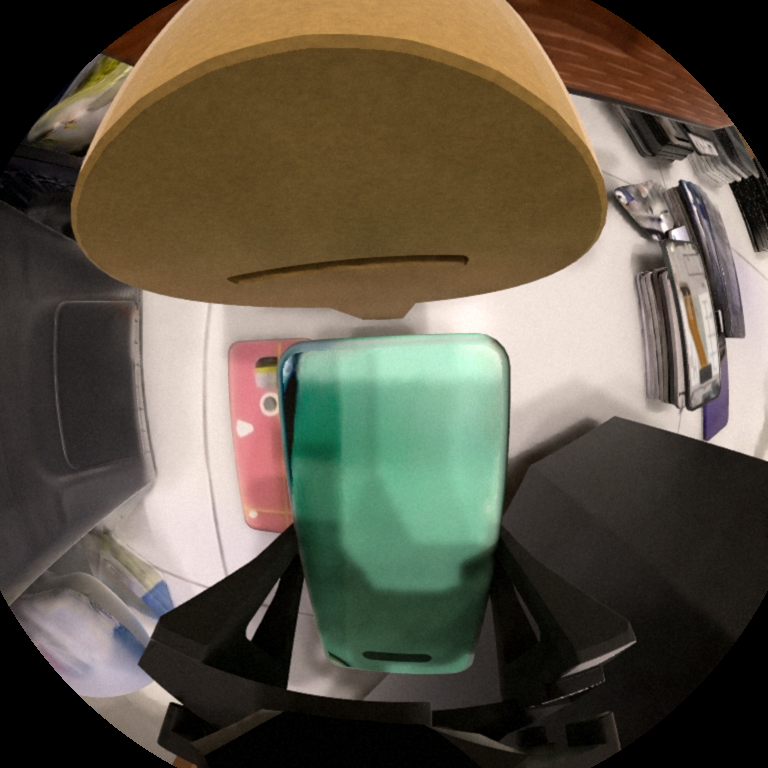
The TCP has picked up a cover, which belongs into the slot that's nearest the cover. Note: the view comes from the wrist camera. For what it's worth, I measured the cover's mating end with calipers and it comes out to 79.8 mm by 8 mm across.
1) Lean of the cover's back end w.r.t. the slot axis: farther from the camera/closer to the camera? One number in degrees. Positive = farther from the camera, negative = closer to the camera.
1
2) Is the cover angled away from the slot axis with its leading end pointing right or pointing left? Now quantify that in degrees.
Left, 1°
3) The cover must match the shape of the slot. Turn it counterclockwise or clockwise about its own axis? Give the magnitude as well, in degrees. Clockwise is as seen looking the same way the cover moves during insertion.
Clockwise, 1°
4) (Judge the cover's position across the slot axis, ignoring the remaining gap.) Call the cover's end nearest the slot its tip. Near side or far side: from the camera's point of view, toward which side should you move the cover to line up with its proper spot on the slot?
Near side
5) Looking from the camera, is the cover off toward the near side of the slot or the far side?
Far side
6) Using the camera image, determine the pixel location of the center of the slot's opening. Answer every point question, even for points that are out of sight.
(338, 265)
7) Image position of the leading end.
(388, 335)
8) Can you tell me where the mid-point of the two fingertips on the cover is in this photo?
(395, 531)
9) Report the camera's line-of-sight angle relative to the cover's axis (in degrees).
86°
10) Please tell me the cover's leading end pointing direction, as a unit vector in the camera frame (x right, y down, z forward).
[-0.04, -1.00, -0.09]
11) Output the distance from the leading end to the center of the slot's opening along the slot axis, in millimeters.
23 mm
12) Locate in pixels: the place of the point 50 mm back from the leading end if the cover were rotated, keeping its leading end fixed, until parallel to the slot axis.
(391, 481)
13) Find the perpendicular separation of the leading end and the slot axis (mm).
16 mm
